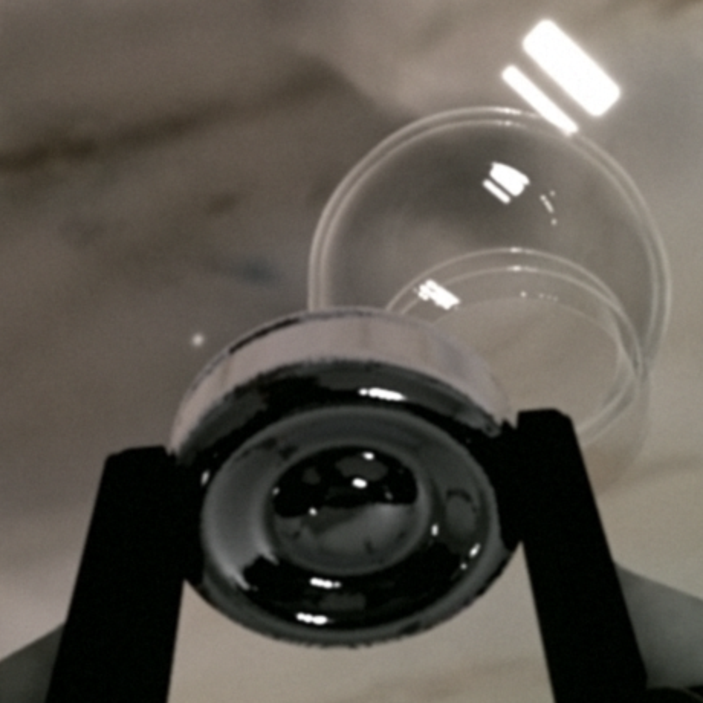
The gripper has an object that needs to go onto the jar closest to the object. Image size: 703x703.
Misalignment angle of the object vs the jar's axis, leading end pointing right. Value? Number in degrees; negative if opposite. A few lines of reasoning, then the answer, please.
Leading end at (347, 457)
10 mm back along its center line: (348, 502)
If it were straight, that would be at (342, 501)
The difference has a component of 5.3 px right
At about 7.02 px/mm, that's 5.3 / 7.02 = 0.8 mm
Its back end leans asin(0.8 / 10) = 5° that way, so its leading end points left
Answer: -5

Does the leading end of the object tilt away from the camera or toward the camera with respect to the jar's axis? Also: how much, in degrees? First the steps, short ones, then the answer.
Leading end at (347, 457)
10 mm back along its center line: (348, 502)
If it were straight, that would be at (342, 501)
The difference has a component of 0.8 px away from the camera
At about 5.61 px/mm, that's 0.8 / 5.61 = 0.1 mm
Its back end leans asin(0.1 / 10) = 1° that way, so its leading end points toward the camera
Answer: 1 deg toward

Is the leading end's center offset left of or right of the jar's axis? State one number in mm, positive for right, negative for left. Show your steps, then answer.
Leading end at (347, 457), jar at (510, 417)
Gap along the axis ≈ 10.1 mm
Pushed straight on, it lands at (351, 418)
Its miss has a component of 158.7 px left
Scale that way ≈ 6.07 px/mm
Offset = 158.7 / 6.07 = 26.1 mm
Answer: -26.1
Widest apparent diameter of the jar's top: 289 px
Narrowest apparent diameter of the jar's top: 238 px
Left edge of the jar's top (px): (365, 423)
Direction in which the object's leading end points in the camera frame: [-0.08, -0.41, 0.91]
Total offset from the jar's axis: 26.2 mm
